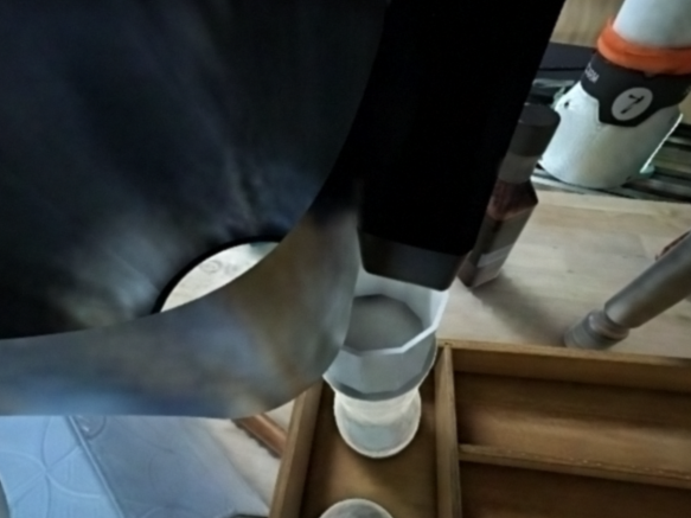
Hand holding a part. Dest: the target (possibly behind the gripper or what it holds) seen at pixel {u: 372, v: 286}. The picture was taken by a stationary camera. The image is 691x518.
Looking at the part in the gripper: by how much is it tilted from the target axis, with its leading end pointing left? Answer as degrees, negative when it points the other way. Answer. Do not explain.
+2
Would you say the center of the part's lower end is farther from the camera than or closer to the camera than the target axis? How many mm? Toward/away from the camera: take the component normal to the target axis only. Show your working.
Leading end at (251, 312), target at (372, 286)
Gap along the axis ≈ 8.5 mm
Pushed straight on, it lands at (263, 328)
Its miss has a component of 6.2 px closer to the camera
Scale that way ≈ 3.03 px/mm
Offset = 6.2 / 3.03 = 2.0 mm
Answer: Closer, 2.0 mm
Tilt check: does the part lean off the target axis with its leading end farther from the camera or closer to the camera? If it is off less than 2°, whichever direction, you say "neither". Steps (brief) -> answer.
Leading end at (251, 312)
50 mm back along its center line: (84, 71)
If it were straight, that would be at (69, 63)
The difference has a component of 11.9 px closer to the camera
At about 4.14 px/mm, that's 11.9 / 4.14 = 2.9 mm
Its upper end leans asin(2.9 / 50) = 3° that way, so its leading end points farther from the camera
Answer: Farther
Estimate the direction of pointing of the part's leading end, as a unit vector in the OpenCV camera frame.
[0.00, 0.51, 0.86]
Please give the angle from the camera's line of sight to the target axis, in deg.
35°
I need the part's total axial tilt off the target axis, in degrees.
4°
